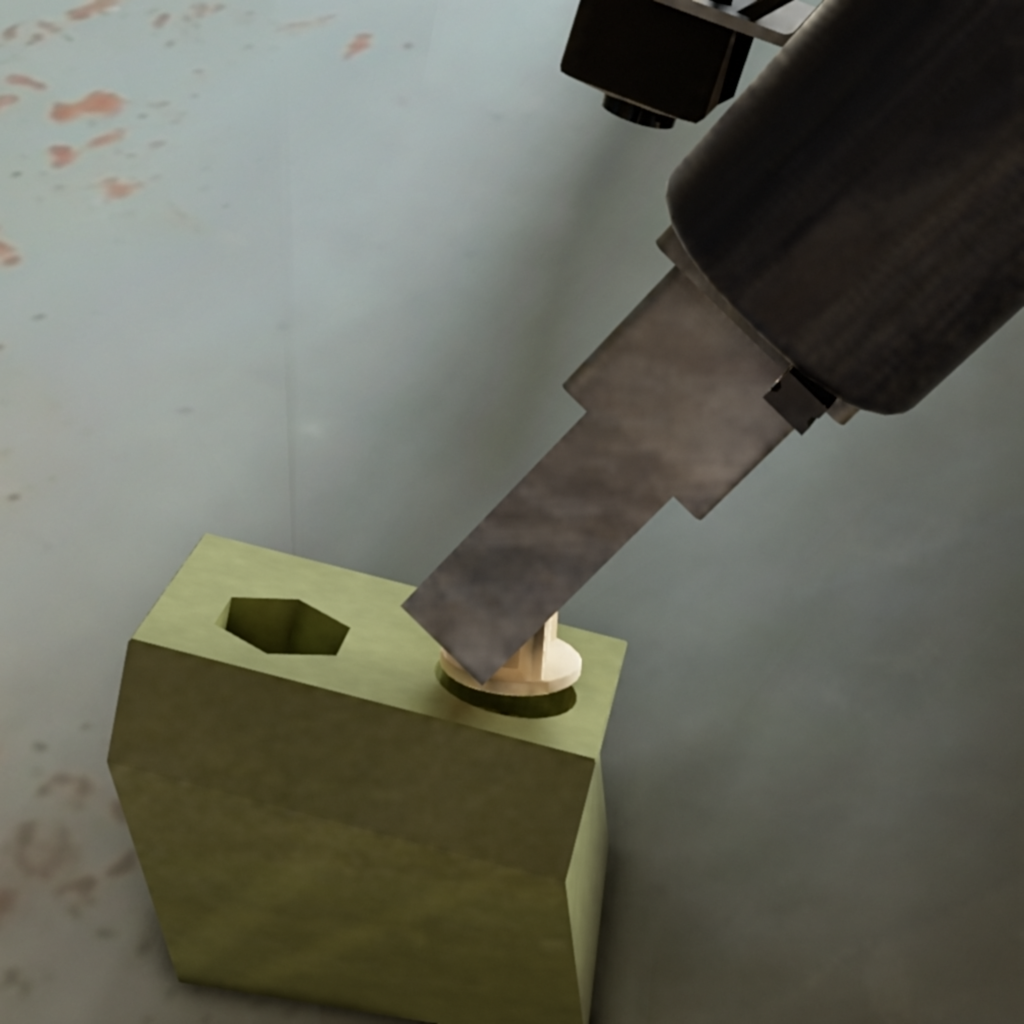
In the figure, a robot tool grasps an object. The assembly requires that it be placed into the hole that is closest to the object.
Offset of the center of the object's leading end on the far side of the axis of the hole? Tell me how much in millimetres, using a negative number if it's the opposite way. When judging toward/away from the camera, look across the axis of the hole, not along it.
-3.8
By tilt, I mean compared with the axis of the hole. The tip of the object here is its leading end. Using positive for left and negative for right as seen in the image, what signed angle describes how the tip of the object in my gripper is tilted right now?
-7.5°
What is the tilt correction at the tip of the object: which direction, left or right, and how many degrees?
Left, 7.5°
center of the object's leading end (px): [509, 667]
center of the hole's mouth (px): [505, 683]
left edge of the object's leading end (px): [439, 659]
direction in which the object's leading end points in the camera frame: [-0.08, 0.94, 0.34]
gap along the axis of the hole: 4.8 mm
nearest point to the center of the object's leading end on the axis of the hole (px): [511, 658]
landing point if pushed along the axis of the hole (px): [503, 692]
